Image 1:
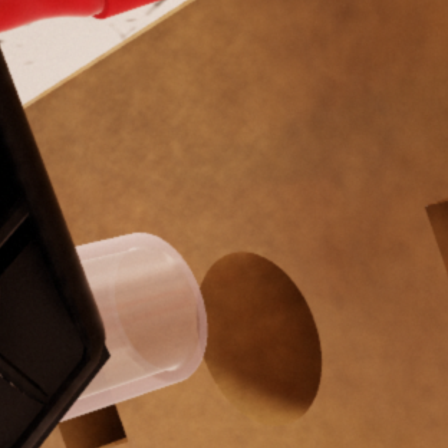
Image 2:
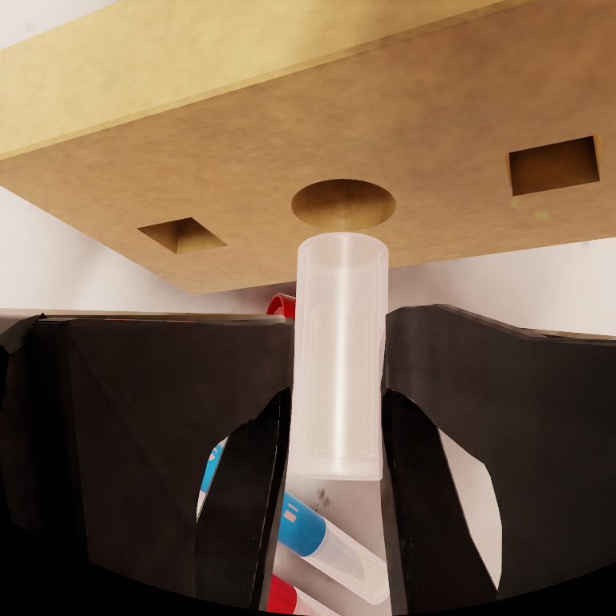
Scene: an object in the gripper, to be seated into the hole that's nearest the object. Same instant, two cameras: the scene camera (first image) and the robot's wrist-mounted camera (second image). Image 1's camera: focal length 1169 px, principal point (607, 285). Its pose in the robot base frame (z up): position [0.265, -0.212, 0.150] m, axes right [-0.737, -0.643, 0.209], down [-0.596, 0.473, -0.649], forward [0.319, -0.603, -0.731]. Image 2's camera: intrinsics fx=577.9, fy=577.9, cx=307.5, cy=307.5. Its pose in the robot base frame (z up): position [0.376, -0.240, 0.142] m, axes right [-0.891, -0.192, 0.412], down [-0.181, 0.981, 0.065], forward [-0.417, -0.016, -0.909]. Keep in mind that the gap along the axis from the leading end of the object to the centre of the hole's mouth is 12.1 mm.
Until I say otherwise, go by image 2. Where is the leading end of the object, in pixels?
(343, 251)

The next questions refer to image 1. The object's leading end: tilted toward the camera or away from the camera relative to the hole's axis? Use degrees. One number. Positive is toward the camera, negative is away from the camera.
0

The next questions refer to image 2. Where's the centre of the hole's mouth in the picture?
(343, 207)

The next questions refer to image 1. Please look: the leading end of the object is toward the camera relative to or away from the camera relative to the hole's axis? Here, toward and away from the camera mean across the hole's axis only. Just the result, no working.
toward

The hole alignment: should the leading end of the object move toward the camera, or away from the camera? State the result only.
away

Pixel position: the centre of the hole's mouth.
(256, 340)

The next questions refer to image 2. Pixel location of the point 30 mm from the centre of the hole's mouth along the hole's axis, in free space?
(340, 365)

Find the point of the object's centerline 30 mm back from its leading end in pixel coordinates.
(338, 433)

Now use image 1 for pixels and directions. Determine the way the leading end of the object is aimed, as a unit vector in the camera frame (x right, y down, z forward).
[0.53, -0.22, 0.82]

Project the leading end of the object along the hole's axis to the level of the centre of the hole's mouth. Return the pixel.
(252, 281)

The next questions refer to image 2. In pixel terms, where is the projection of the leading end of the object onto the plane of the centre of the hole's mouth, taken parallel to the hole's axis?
(344, 188)

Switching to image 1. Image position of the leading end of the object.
(156, 308)
